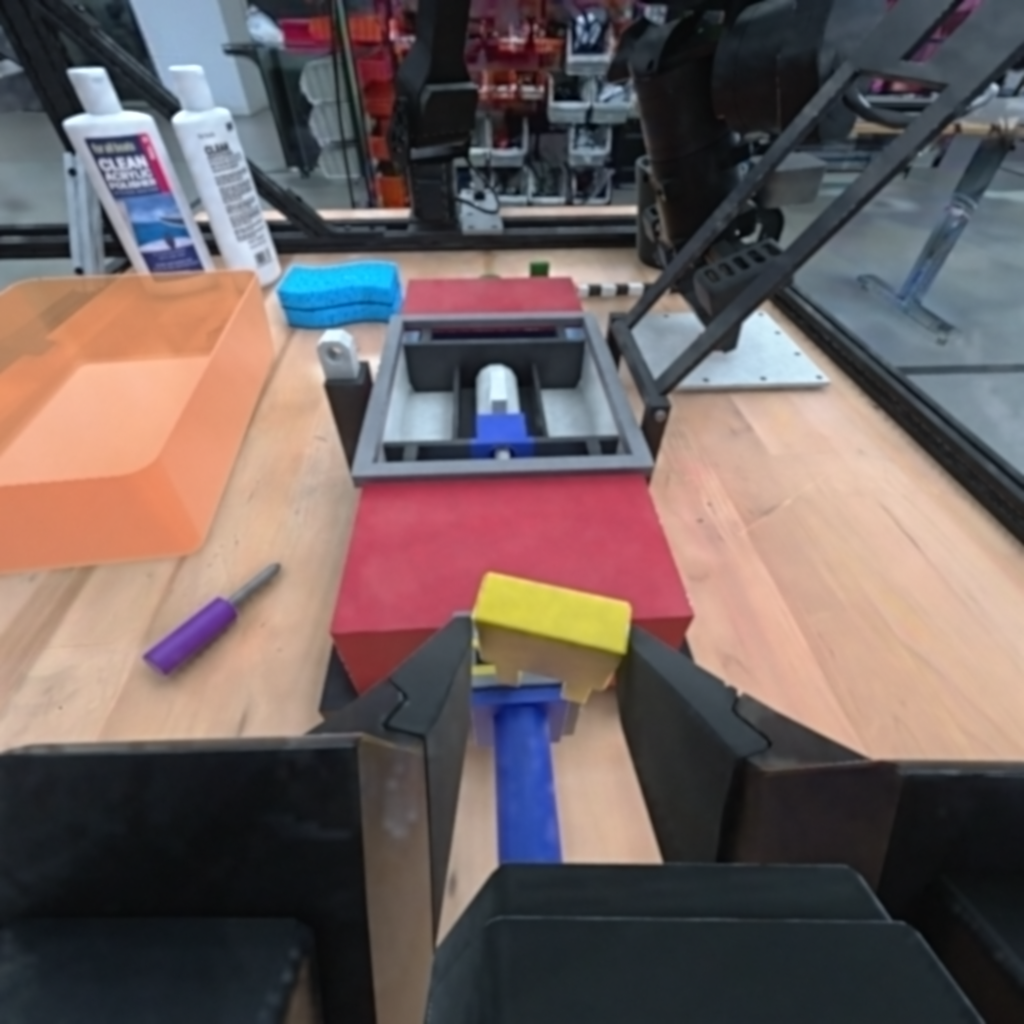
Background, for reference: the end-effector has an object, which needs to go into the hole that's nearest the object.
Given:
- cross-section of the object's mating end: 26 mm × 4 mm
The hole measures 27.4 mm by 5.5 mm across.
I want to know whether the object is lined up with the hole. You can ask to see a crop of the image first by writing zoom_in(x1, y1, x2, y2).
zoom_in(350, 400, 740, 790)
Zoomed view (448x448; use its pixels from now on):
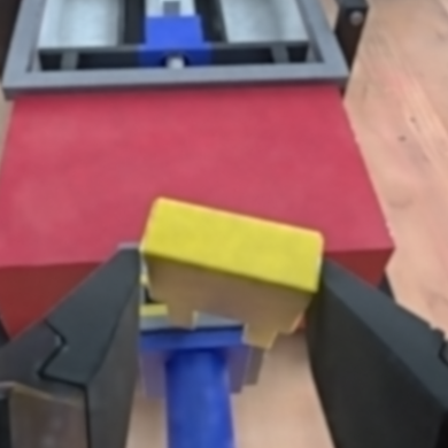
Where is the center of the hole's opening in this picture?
(192, 291)
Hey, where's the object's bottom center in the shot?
(219, 332)
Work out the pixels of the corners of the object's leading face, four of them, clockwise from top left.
(174, 316), (266, 338), (264, 348), (172, 325)
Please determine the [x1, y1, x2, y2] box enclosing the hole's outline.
[141, 278, 245, 305]
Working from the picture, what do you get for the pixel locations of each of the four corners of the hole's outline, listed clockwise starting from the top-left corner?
(141, 283), (242, 278), (245, 300), (141, 305)
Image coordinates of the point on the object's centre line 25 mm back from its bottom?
(223, 303)
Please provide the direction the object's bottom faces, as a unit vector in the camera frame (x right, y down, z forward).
[0.01, 0.55, 0.83]
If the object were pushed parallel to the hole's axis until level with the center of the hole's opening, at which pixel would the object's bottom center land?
(218, 334)
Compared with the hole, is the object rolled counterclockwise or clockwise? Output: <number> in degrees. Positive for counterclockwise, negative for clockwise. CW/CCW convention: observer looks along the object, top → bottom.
-17.2
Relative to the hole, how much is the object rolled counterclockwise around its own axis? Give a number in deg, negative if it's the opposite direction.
-17.2
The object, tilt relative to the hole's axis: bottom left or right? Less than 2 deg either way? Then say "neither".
neither
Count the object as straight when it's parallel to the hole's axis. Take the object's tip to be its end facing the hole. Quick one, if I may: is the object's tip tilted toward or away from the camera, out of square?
Away
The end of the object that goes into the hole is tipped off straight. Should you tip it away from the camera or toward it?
toward
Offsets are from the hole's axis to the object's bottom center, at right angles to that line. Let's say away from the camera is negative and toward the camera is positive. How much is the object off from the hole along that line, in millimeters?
+12 mm
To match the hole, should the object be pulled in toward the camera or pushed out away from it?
Pushed out
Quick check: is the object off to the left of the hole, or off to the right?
It's off to the right.
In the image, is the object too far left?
No
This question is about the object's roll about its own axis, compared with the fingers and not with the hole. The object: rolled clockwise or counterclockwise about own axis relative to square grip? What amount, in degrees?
13.3 deg clockwise
